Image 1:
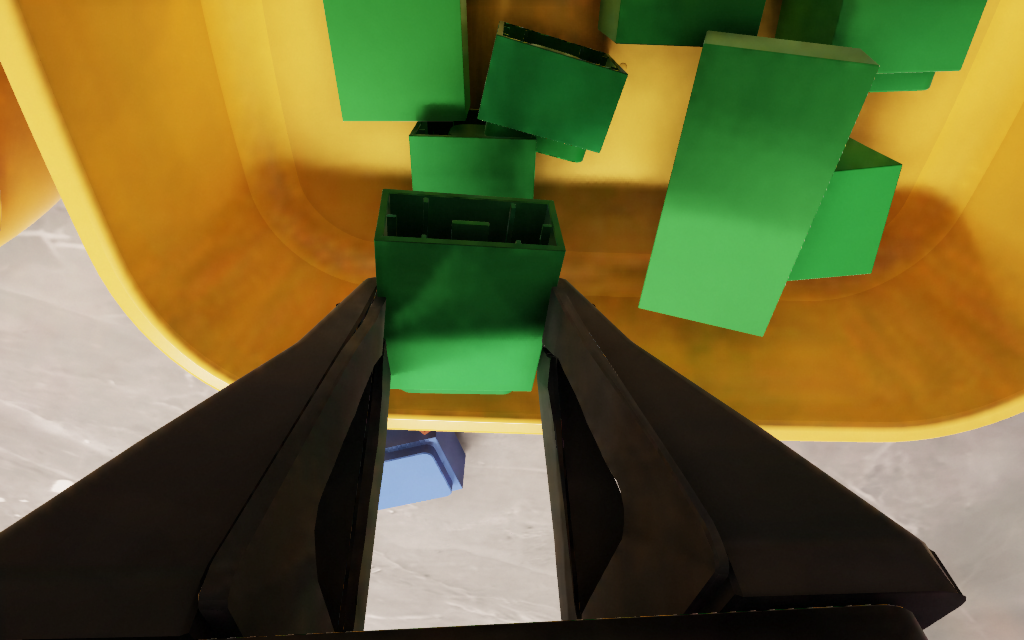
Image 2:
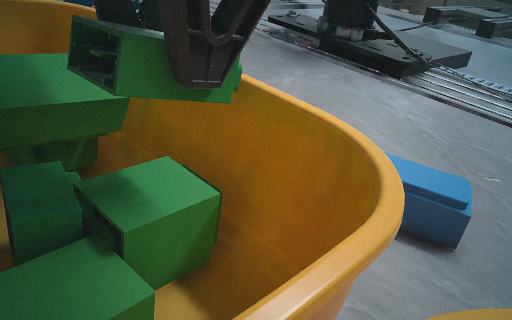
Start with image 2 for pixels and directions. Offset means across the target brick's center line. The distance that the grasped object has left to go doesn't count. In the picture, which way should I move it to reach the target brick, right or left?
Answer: right
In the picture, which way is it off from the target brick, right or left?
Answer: left
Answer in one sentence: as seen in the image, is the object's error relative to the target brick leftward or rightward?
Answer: Its error is leftward.
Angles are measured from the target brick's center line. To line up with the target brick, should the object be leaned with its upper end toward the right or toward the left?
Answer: Its upper end should be leaned toward the left.
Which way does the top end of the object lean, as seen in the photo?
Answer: Right
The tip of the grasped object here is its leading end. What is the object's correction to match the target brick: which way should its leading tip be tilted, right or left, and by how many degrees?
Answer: Right, 6 degrees
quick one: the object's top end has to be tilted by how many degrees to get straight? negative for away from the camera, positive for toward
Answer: +11°
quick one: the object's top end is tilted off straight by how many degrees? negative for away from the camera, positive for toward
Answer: -11°
